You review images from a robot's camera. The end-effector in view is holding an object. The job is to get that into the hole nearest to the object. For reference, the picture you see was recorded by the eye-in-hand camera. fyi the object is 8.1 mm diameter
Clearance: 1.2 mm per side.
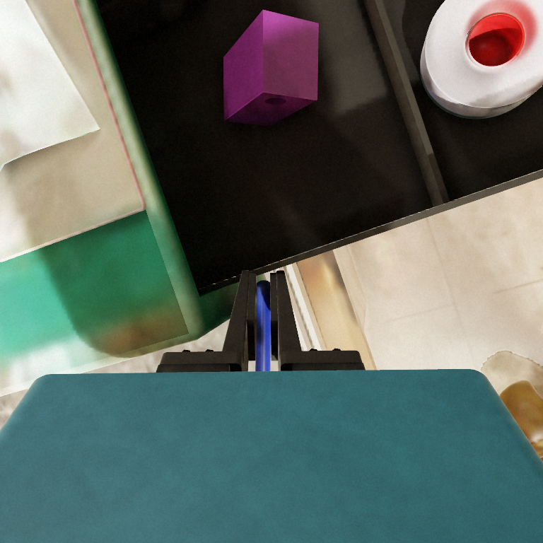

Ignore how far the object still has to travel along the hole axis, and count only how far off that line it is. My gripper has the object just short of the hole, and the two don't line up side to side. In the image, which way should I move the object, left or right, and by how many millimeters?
Right, 5.6 mm
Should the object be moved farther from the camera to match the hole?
No
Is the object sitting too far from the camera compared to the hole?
Yes
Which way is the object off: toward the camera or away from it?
Away from the camera, 3.5 mm.
